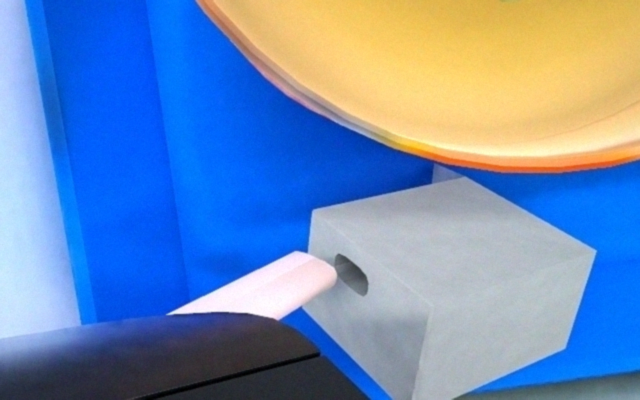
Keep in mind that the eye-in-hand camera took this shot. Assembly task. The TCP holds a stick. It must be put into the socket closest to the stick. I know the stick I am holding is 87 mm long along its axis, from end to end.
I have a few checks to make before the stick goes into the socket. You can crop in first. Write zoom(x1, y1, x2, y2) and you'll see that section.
zoom(120, 130, 390, 400)
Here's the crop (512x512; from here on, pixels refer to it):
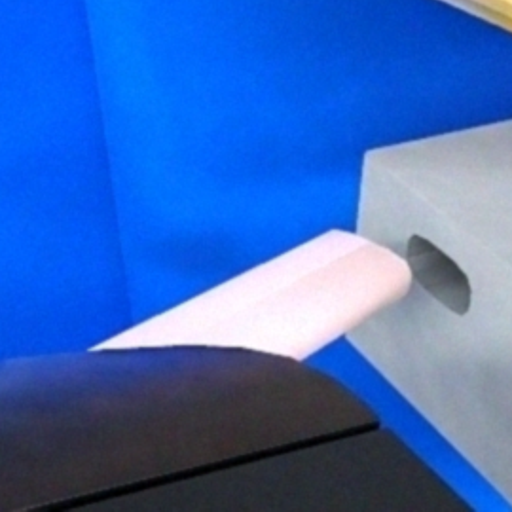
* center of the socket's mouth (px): (437, 274)
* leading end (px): (373, 259)
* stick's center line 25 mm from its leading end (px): (246, 329)
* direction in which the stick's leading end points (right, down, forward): [0.49, -0.19, 0.85]
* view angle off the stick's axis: 35°

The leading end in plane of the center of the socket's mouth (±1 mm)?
no
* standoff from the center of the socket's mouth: 7.8 mm
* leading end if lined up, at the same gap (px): (382, 289)
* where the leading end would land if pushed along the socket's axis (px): (428, 244)

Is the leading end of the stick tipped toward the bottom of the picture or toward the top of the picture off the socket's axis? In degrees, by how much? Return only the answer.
up, 8°

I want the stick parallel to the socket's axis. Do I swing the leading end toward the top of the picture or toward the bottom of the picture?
down

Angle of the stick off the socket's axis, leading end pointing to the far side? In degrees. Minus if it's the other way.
26

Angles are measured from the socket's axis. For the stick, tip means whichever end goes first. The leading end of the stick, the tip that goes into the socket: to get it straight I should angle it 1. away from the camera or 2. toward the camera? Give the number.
2

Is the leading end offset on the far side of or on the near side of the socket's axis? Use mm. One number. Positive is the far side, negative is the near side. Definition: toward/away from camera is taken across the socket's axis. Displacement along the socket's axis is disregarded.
0.2
